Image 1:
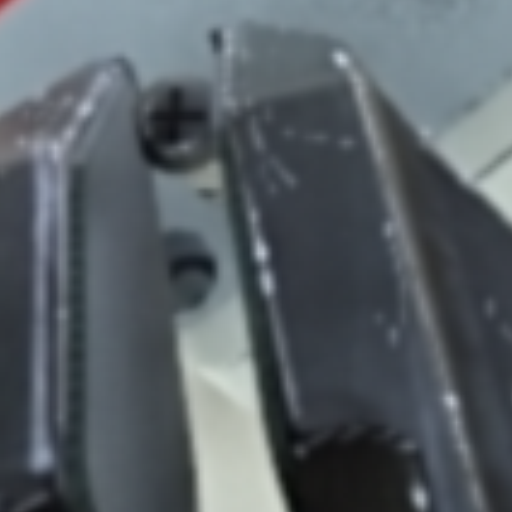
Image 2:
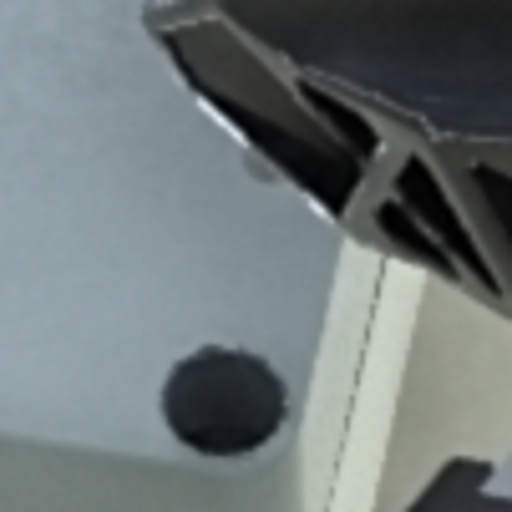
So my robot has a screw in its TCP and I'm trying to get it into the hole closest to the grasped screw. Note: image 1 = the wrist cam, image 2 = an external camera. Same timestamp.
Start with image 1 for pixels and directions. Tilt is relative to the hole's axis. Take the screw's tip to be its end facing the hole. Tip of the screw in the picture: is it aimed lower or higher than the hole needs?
higher

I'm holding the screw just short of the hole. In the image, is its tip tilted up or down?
Up

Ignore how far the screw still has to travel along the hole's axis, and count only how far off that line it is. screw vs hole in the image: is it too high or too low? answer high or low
high

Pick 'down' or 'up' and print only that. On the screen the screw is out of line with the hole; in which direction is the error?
up

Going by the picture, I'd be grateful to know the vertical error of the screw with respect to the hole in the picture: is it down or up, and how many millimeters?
Up, 3 mm

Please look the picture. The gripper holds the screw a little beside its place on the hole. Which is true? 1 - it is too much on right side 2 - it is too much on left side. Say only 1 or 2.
1
